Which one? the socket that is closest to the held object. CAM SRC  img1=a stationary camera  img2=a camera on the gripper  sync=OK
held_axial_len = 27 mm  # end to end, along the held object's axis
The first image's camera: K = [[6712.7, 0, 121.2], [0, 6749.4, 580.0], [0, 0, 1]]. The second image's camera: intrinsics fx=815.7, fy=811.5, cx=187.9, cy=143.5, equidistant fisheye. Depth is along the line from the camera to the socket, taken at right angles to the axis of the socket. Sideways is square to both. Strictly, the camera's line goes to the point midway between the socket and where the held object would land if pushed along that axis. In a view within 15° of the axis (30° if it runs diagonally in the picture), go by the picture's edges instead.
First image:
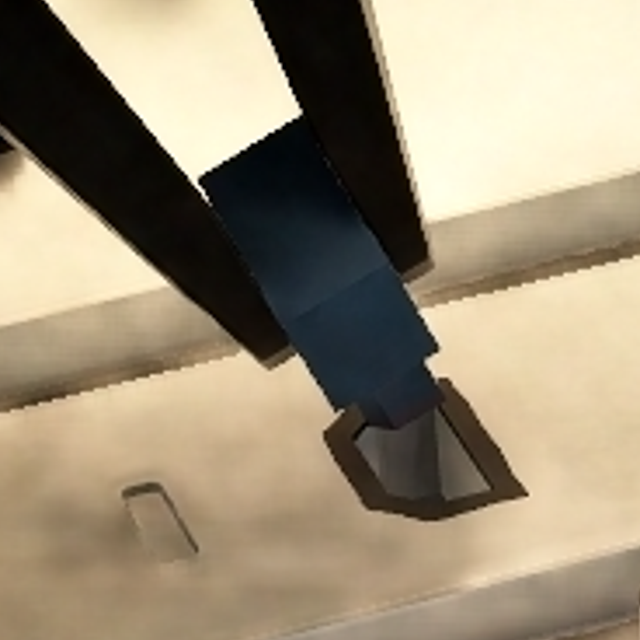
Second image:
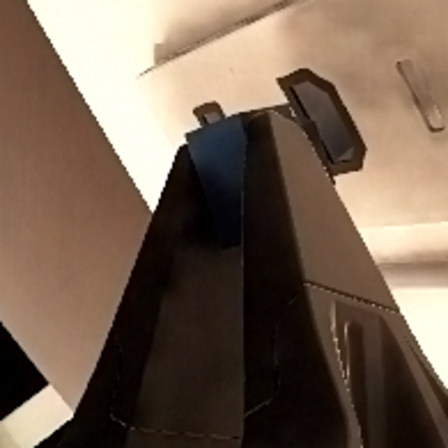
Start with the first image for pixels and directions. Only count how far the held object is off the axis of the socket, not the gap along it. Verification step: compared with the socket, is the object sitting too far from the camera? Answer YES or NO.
YES
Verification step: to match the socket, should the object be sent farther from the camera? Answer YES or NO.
NO
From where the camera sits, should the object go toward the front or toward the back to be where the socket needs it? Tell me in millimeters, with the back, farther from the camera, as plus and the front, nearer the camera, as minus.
-2.2 mm
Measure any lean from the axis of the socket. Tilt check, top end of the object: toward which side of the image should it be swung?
Right
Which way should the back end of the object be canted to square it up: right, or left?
It should be canted right.
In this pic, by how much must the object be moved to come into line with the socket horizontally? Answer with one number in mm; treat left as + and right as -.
-3.0 mm
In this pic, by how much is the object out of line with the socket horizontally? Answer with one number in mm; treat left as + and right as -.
+3.0 mm
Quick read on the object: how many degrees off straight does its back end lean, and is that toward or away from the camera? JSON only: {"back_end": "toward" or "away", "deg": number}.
{"back_end": "toward", "deg": 23.9}
